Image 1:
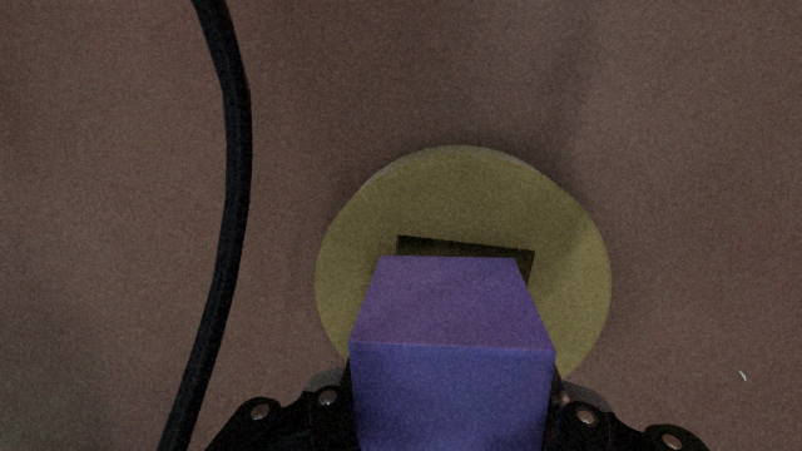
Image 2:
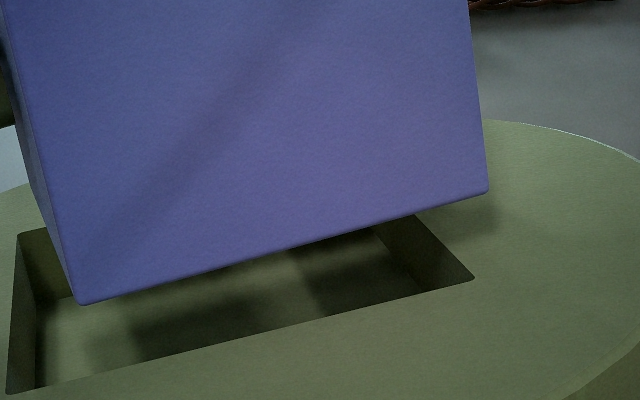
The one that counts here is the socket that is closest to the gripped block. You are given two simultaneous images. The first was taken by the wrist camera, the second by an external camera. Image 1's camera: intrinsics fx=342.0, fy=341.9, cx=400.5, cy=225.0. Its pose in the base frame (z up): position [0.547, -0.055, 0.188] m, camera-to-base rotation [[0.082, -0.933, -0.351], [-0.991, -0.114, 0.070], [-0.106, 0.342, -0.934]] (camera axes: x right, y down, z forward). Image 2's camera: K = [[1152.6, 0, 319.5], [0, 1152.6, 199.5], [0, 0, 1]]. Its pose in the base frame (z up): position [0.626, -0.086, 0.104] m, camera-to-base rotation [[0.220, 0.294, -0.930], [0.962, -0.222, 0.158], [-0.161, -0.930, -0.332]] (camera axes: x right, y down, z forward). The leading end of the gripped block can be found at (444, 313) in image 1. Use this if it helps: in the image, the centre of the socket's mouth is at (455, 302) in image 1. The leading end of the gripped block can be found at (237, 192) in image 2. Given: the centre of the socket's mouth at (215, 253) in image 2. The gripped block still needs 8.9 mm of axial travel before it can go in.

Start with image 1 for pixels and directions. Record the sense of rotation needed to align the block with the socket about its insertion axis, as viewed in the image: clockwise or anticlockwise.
clockwise
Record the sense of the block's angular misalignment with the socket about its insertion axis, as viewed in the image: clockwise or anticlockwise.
anticlockwise
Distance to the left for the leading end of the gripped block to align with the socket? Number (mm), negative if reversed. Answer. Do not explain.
-6
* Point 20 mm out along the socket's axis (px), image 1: (457, 326)
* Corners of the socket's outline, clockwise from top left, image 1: (396, 234), (535, 250), (508, 363), (387, 346)
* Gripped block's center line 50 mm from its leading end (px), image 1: (446, 397)
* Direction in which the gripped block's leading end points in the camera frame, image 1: [0.11, -0.35, 0.93]
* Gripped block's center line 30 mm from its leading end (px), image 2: (201, 7)
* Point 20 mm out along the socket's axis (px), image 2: (191, 135)
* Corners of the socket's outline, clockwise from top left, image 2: (17, 233), (357, 156), (477, 279), (4, 396)
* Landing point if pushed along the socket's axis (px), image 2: (247, 243)
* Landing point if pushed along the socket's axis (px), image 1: (444, 302)
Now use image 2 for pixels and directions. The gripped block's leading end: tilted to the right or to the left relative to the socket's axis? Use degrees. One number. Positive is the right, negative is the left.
0
